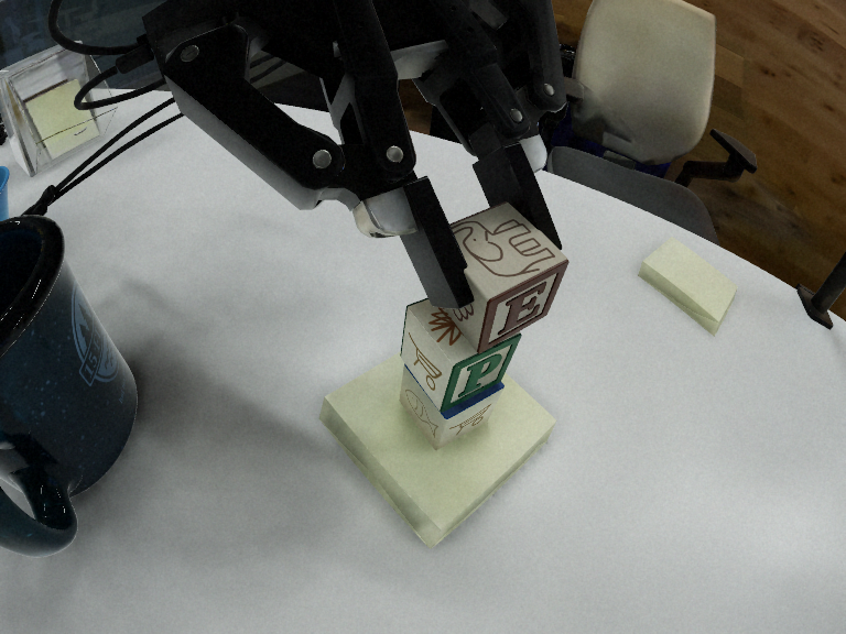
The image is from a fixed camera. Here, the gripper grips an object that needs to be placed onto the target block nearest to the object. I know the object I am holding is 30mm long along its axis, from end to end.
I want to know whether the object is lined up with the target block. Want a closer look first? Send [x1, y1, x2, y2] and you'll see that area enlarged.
[360, 180, 630, 450]
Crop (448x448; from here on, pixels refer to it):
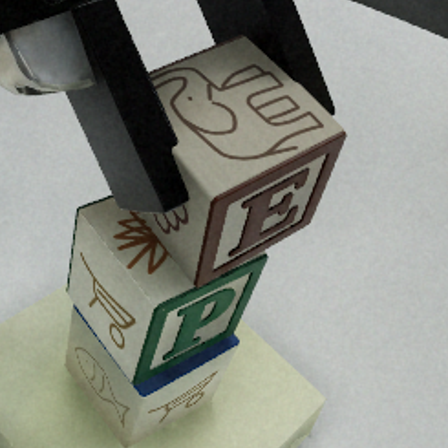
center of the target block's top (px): [173, 230]
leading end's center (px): [213, 203]
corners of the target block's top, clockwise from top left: [75, 206], [186, 166], [271, 254], [156, 309]
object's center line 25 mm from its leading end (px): [229, 123]
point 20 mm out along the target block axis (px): [193, 158]
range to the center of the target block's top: 14.1 cm
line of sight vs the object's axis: 36 degrees
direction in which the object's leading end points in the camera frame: [0.01, 0.54, 0.84]
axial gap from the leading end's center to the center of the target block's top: 4.8 mm
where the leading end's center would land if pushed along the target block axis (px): [208, 219]
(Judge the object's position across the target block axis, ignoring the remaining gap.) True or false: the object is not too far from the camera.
False
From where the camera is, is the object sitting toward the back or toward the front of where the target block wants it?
back
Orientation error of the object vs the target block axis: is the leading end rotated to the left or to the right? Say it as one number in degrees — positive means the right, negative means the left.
4
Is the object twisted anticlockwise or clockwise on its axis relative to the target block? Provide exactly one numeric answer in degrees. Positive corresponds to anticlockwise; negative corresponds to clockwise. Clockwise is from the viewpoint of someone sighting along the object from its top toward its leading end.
-2
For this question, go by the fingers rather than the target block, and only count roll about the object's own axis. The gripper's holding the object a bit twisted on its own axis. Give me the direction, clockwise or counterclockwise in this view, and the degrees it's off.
Clockwise, 2°
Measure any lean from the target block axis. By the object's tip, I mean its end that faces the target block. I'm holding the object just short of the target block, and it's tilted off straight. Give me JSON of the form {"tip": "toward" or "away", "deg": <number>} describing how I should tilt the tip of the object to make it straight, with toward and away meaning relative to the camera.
{"tip": "toward", "deg": 12}
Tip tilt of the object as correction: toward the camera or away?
As correction, the tip should be tilted 12° toward the camera.
